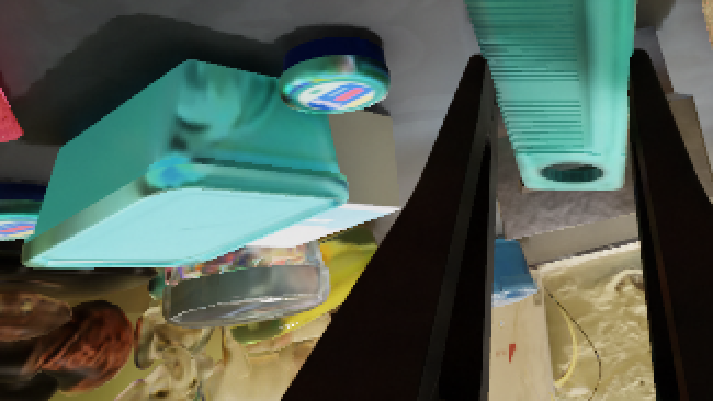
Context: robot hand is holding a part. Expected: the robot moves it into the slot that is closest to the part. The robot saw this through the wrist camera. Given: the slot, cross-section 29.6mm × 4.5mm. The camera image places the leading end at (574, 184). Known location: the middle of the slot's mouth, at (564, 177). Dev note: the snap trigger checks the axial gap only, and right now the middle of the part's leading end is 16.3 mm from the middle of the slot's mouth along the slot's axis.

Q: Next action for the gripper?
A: Swing the part's tail end 4 degrees to the right and 26 degrees toward the bottom of the picture, pivoting on its leading end. Turn it 12 degrees anticlockwise, as seen from its tail end. Shift the part 2.7 mm to the left. Then guide it straight in.

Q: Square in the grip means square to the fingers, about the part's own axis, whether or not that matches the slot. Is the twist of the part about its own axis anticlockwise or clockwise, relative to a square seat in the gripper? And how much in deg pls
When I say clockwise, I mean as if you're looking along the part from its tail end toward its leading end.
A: 1 degree clockwise

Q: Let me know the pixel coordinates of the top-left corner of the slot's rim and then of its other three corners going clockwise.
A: (516, 180), (608, 160), (612, 175), (519, 194)

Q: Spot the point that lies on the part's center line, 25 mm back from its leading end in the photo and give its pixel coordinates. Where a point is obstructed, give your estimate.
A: (569, 155)

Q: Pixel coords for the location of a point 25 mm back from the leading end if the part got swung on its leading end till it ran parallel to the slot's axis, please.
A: (577, 200)

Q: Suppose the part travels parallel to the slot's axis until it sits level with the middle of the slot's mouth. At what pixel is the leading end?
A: (572, 176)
